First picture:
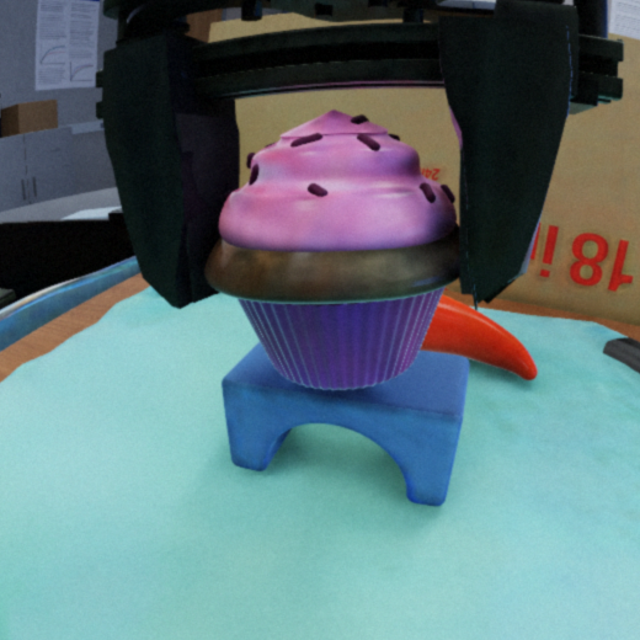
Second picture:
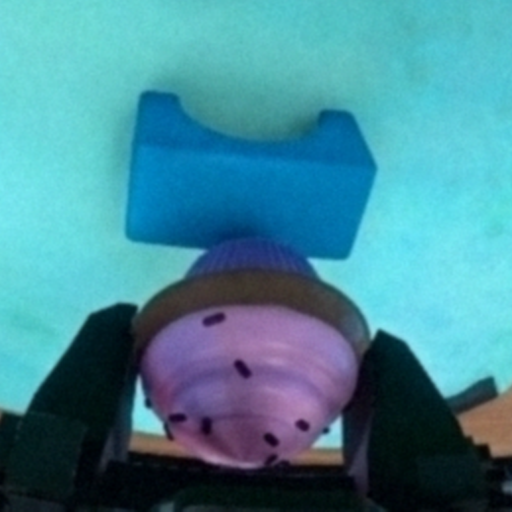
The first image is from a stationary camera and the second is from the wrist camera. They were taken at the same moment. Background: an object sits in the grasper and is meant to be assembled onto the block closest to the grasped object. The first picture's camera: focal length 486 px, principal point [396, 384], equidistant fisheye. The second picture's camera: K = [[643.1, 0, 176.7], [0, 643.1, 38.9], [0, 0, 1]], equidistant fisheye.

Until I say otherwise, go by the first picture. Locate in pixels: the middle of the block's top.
[352, 364]

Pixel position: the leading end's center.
[344, 356]

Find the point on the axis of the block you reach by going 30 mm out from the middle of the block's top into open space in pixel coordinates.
[356, 246]

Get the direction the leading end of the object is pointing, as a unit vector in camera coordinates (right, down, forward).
[0.00, 0.86, 0.51]

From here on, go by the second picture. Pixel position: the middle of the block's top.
[251, 210]

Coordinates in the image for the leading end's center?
[251, 282]

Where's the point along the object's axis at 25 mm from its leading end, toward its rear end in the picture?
[249, 361]

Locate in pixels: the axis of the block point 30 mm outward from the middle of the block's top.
[259, 298]

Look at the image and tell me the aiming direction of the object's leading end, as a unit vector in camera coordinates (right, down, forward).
[0.11, -0.38, 0.92]

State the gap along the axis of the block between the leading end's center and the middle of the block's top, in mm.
10

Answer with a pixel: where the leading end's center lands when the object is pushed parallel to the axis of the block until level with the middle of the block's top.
[249, 256]

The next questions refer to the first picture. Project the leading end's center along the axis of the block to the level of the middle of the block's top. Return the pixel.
[343, 395]

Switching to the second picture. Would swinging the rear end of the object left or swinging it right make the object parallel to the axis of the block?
right

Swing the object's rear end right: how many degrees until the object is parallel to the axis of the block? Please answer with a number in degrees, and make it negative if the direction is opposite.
+4.3

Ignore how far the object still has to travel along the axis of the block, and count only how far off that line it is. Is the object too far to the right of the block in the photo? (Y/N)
N

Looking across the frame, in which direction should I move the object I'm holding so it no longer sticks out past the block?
To the right.

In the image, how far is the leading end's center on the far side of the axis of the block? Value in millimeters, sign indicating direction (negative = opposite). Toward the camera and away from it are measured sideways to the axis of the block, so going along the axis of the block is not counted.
+15

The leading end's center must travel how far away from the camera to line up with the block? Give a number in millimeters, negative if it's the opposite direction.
-15

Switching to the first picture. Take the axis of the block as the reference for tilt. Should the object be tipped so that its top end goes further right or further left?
right
